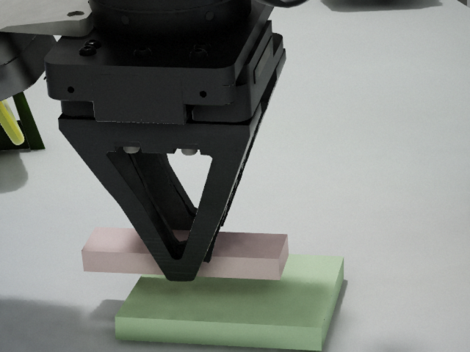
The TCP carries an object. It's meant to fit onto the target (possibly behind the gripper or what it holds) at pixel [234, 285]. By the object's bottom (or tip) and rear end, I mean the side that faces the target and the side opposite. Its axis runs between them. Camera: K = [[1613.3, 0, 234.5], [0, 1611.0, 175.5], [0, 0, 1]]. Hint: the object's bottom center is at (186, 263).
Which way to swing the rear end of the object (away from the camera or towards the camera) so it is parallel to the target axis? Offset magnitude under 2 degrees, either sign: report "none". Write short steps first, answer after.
Bottom at (186, 263)
10 mm back along its center line: (184, 240)
If it were straight, that would be at (185, 238)
The difference has a component of 1.3 px towards the camera
At about 0.87 px/mm, that's 1.3 / 0.87 = 1.5 mm
Its rear end leans asin(1.5 / 10) = 9° that way, so its bottom points away from the camera
=> Away
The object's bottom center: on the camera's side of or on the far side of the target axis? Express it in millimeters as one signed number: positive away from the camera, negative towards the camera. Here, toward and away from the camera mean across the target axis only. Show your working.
Bottom at (186, 263), target at (234, 285)
Gap along the axis ≈ 9.5 mm
Pushed straight on, it lands at (186, 286)
Its miss has a component of 0.5 px towards the camera
Scale that way ≈ 0.93 px/mm
Offset = 0.5 / 0.93 = 0.5 mm
=> -0.5
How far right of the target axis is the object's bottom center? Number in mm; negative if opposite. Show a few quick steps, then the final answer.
Bottom at (186, 263), target at (234, 285)
Gap along the axis ≈ 9.5 mm
Pushed straight on, it lands at (186, 286)
Its miss has a component of 47.9 px left
Scale that way ≈ 2.61 px/mm
Offset = 47.9 / 2.61 = 18.4 mm
=> -18.4
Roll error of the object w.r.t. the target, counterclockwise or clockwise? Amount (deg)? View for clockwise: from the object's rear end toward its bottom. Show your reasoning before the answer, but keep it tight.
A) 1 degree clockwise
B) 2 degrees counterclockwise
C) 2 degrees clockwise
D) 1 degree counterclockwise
Across its bottom, its midline runs from (90, 259) to (284, 267)
Matched to the target, that would run from (89, 260) to (285, 265)
So it's rolled about 2° clockwise
=> C
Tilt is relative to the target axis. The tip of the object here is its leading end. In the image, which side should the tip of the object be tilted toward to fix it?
Left
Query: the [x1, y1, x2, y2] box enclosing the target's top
[113, 247, 345, 328]
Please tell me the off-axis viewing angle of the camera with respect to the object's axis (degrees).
61 degrees
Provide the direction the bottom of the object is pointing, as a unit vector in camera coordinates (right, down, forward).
[0.06, 0.90, 0.43]
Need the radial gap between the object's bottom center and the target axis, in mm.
18.4 mm
